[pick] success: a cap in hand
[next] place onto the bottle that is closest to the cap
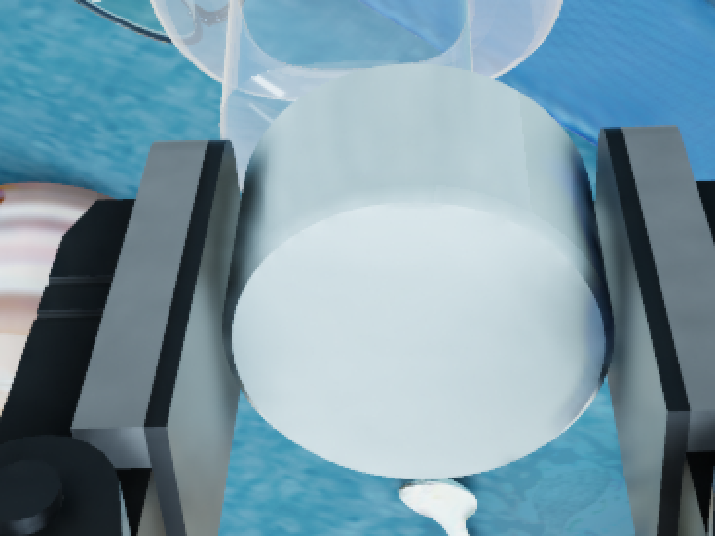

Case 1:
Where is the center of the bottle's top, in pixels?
[352, 150]

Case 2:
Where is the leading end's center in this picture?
[418, 213]

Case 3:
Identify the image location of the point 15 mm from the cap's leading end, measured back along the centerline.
[417, 323]

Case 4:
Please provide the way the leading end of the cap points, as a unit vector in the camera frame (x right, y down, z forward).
[0.00, -0.56, 0.83]

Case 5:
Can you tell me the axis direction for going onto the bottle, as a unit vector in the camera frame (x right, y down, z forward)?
[-0.03, -0.75, 0.67]

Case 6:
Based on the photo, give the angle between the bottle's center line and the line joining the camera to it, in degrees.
51°

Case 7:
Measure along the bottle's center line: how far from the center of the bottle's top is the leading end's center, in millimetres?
7.6 mm

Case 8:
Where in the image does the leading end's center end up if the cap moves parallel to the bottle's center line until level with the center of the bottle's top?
[415, 151]

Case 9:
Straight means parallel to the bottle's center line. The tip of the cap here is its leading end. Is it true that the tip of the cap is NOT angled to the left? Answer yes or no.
yes

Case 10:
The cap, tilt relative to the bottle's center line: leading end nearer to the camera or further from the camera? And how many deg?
further, 14°

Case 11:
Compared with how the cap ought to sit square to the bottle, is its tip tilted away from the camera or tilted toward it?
Away from the camera
